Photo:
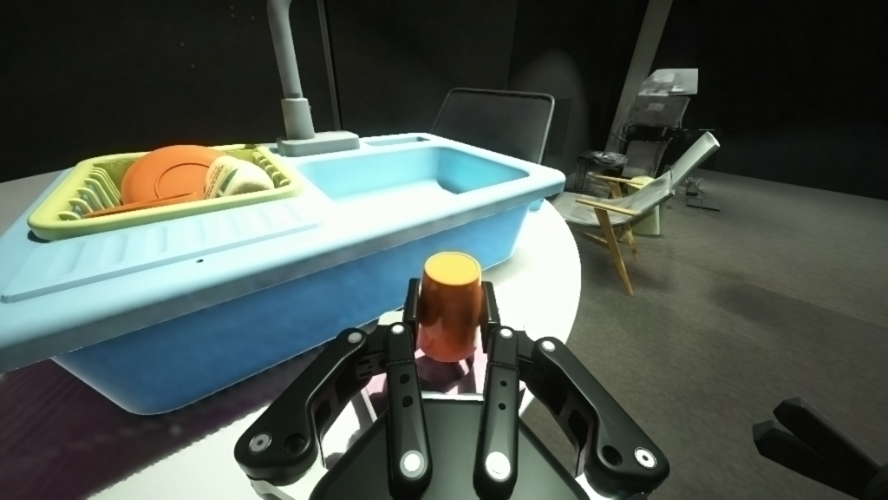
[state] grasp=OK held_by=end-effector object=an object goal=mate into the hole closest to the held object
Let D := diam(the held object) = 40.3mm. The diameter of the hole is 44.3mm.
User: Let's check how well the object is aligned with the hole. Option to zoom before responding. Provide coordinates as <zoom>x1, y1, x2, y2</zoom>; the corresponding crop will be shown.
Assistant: <zoom>340, 230, 550, 440</zoom>
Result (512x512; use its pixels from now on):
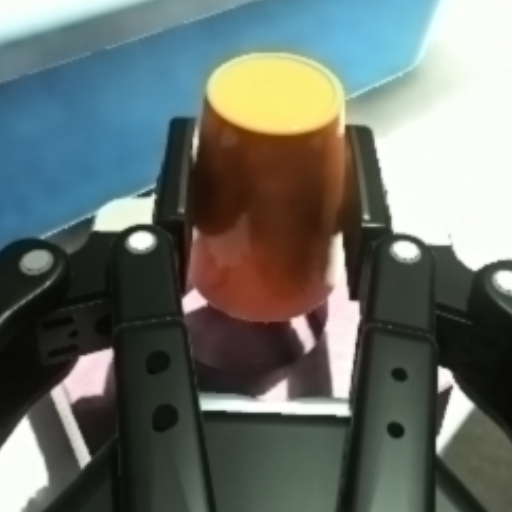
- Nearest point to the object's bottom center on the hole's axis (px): (248, 255)
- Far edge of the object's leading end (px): (265, 201)
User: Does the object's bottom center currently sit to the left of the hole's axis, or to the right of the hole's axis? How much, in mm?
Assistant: Right, 4 mm
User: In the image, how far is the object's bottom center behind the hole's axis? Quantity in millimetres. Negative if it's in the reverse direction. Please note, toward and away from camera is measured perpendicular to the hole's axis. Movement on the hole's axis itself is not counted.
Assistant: 0
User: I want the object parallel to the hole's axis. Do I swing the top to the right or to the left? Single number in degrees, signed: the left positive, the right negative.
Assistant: 1
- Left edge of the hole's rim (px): (164, 295)
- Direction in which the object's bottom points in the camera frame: [-0.04, 0.85, 0.53]
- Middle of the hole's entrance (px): (246, 300)
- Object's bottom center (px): (263, 256)
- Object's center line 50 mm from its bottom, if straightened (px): (272, 96)
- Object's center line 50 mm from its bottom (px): (274, 100)
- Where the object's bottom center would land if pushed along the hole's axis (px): (260, 301)
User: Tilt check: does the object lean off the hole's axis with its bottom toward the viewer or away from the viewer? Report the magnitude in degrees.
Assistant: Away, 1°
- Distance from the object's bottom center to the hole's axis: 4 mm
